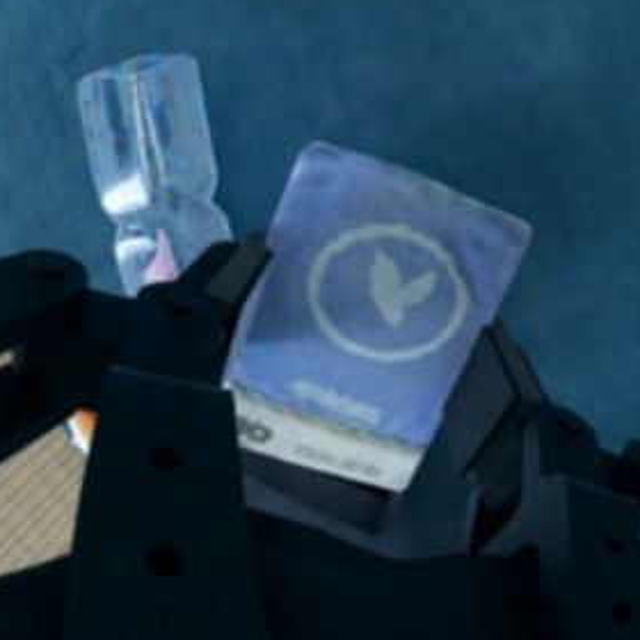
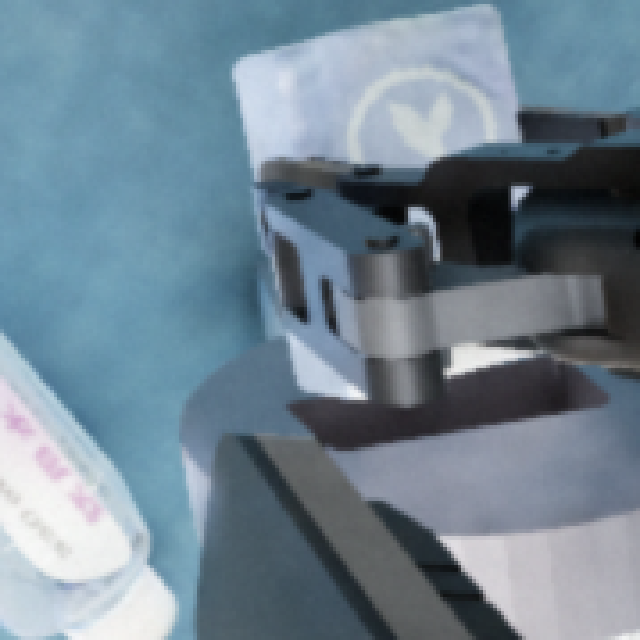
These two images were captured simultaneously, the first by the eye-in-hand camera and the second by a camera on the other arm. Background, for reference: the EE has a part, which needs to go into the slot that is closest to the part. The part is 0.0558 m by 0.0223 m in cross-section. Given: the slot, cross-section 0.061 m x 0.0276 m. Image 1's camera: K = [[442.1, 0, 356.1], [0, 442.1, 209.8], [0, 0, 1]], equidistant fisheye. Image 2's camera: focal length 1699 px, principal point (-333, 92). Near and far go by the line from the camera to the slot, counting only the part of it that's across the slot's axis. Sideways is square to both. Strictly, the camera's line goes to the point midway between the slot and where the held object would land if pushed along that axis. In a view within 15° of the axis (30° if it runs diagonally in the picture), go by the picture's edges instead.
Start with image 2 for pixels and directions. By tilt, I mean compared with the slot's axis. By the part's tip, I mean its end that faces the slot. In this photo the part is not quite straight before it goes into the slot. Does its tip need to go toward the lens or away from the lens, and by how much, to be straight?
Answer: Away from the lens, 14.8°

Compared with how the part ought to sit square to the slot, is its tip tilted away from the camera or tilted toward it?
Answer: Toward it

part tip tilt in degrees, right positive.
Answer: 5.5

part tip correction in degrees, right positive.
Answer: -5.5
